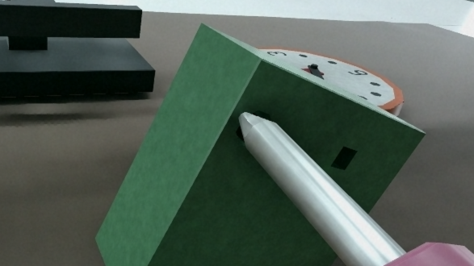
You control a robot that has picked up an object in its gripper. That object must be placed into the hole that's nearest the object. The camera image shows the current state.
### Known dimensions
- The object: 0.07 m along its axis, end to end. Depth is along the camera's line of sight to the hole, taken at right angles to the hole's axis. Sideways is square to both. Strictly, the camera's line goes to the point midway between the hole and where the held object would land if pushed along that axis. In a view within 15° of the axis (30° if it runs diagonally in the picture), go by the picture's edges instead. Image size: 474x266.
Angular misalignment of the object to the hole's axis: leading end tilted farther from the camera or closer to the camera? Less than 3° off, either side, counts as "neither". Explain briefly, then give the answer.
Leading end at (243, 116)
30 mm back along its center line: (338, 219)
If it were straight, that would be at (346, 202)
The difference has a component of 7.5 px farther from the camera
At about 3.48 px/mm, that's 7.5 / 3.48 = 2.2 mm
Its rear end leans asin(2.2 / 30) = 4° that way, so its leading end points closer to the camera
Answer: closer
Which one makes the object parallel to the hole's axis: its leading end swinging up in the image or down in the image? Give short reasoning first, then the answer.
Leading end at (243, 116)
30 mm back along its center line: (338, 219)
If it were straight, that would be at (346, 202)
The difference has a component of 18.2 px down in the image
At about 6.44 px/mm, that's 18.2 / 6.44 = 2.8 mm
Its rear end leans asin(2.8 / 30) = 5° that way, so its leading end points up in the image
Answer: down
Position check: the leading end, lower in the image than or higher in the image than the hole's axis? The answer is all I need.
higher
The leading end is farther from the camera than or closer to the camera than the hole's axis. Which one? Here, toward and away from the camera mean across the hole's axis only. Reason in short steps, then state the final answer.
Leading end at (243, 116), hole at (254, 129)
Gap along the axis ≈ 1.2 mm
Pushed straight in, it lands at (240, 113)
Its miss has a component of 20.8 px closer to the camera
Scale that way ≈ 3.34 px/mm
Offset = 20.8 / 3.34 = 6.2 mm
Answer: closer
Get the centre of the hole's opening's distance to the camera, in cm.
9.8 cm
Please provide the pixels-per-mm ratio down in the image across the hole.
4.6
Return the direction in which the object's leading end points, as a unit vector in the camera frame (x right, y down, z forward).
[-0.37, -0.57, 0.73]
